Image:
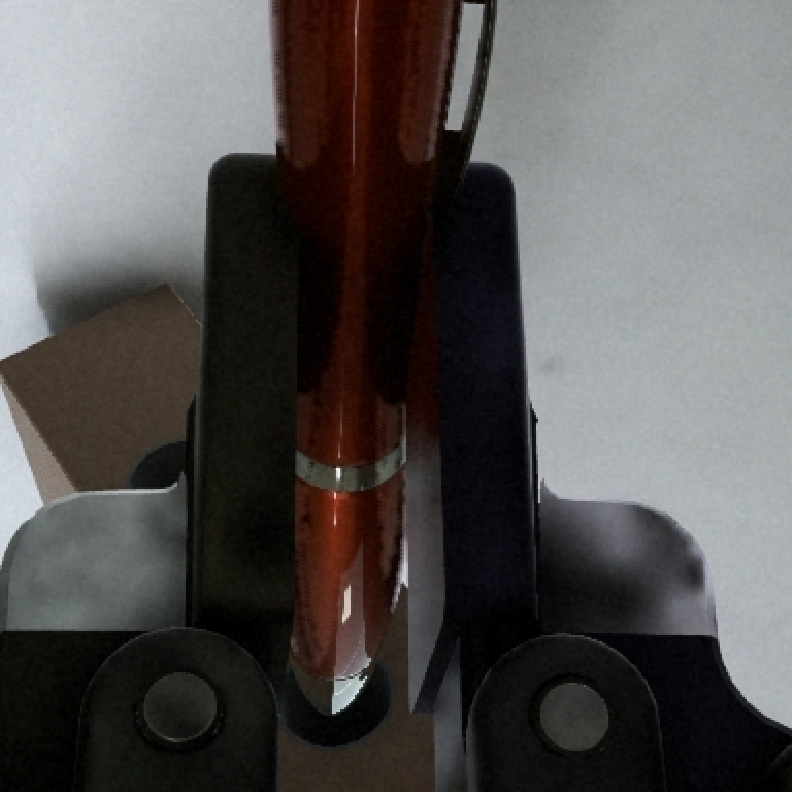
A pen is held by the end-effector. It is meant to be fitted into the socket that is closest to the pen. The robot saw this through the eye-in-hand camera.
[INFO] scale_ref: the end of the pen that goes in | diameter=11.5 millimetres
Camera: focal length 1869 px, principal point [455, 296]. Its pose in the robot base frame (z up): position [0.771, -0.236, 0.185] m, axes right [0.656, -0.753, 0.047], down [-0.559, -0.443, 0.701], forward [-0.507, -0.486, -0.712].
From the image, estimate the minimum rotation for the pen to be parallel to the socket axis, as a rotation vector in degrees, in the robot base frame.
[-6, 6, 7]
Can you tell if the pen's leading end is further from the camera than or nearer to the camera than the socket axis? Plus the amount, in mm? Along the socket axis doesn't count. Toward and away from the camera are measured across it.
Nearer, 2.5 mm
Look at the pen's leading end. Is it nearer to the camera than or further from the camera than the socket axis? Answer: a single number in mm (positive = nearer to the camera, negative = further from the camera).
2.5
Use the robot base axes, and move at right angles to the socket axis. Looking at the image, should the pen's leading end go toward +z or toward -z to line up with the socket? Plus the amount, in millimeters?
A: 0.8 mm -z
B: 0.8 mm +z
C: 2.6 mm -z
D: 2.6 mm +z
C
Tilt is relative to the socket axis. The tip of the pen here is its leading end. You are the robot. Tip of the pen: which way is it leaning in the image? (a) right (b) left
b
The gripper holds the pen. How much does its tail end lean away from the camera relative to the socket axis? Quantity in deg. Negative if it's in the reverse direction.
-9
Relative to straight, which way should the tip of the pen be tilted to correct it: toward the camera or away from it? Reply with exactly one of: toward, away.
toward
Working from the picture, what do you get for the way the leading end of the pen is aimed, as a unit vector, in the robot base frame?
[-0.79, -0.60, -0.14]
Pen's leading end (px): [331, 700]
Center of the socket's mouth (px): [334, 696]
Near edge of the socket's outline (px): [344, 744]
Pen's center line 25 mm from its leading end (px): [335, 590]
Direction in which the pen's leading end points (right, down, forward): [-0.07, 0.61, 0.79]
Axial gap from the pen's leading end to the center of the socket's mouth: 3.1 mm
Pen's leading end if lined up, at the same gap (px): [331, 680]
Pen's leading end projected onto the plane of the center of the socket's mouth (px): [334, 716]
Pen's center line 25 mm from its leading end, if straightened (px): [302, 561]
